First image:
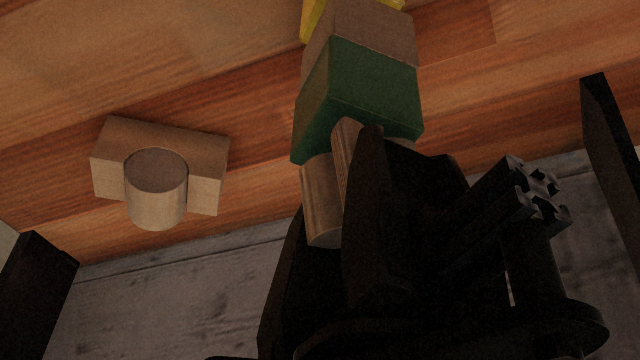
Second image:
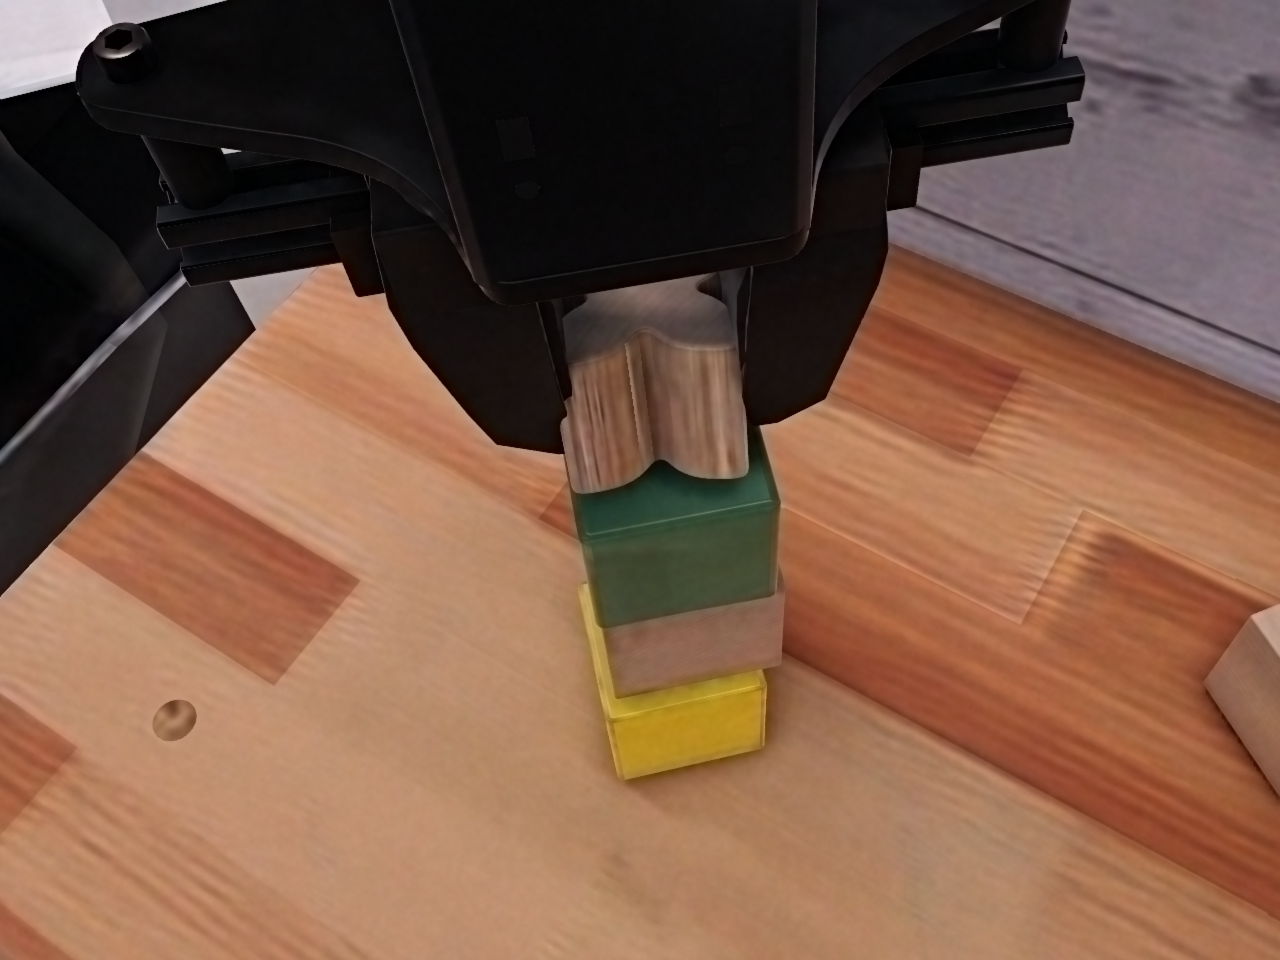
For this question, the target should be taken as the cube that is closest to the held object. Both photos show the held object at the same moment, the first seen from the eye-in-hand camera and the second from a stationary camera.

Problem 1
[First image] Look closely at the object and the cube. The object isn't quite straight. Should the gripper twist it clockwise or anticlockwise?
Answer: anticlockwise

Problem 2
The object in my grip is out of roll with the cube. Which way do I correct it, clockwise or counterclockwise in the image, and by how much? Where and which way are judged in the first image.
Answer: Counterclockwise, by 7°.

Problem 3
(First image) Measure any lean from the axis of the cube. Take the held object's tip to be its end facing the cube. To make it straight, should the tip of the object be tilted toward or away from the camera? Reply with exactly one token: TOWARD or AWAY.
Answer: AWAY

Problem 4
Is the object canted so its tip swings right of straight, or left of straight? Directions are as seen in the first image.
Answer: Left
